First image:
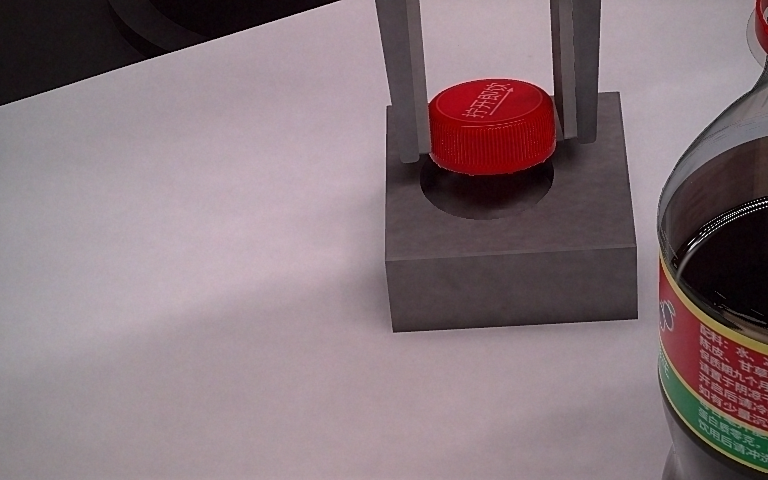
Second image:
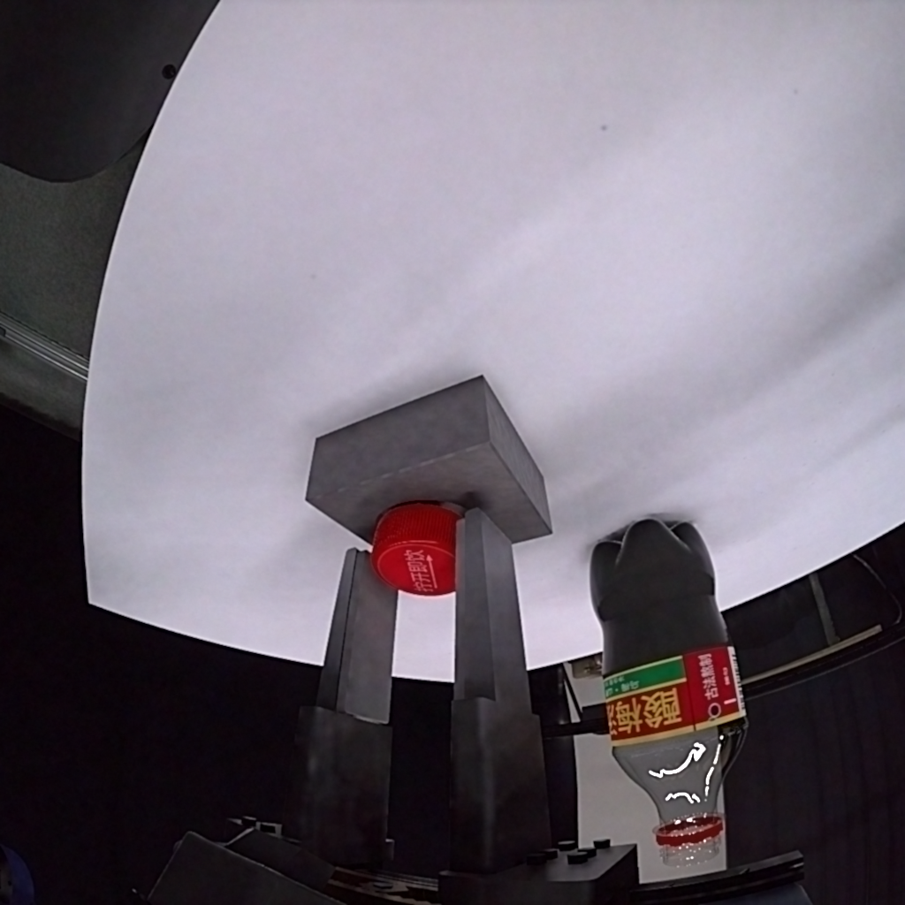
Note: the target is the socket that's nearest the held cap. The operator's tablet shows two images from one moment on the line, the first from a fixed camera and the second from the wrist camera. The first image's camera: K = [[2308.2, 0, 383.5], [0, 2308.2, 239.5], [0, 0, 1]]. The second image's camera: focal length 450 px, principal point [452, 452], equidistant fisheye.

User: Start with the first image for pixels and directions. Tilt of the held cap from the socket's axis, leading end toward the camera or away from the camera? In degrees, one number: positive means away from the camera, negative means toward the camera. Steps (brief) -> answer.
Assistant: If it were straight, the held cap would be seen about 51° from end-on
It's seen about 65° from end-on
Its rear end leans 65 - 51 = 14° away from the camera, so its leading end points toward the camera
So: -14

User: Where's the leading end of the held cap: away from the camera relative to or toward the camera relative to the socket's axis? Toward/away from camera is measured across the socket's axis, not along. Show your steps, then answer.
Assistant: The first image: leading end at [492, 149], socket at [486, 175]
The second image: leading end at [426, 537], socket at [426, 526]
Let g be the gap along the axis, d the offset away from the first image's camera, and s the offset to the right in the first image
s ≈ 1.7 mm
In the first image it looks 6.0 mm out along the axis: 0.76 g + 0.64 d = 6.0
In the second image it looks 3.3 mm out along the axis: 0.89 g - 0.4 d - 0.23 s = 3.3
Solving: g = 5.5 mm, d = 2.9 mm
So: Away

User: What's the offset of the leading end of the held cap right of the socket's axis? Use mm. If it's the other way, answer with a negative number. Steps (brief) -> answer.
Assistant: Leading end at [492, 149], socket at [486, 175]
Gap along the axis ≈ 5.4 mm
Pushed straight in, it lands at [493, 167]
Its miss has a component of 7.4 px right
Scale that way ≈ 4.24 px/mm
Offset = 7.4 / 4.24 = 1.7 mm
So: 1.7
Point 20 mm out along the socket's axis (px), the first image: [482, 109]
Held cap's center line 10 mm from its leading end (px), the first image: [489, 110]
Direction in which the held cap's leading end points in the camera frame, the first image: [0.08, 0.89, 0.45]
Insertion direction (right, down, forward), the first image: [0.08, 0.74, 0.66]
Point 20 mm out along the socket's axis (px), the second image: [426, 587]
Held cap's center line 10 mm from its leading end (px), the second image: [422, 564]
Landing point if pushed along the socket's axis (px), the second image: [426, 521]

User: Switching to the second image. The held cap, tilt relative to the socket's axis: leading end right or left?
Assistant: Right

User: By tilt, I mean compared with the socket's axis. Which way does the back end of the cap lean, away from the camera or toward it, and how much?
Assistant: Toward the camera, 13 degrees.
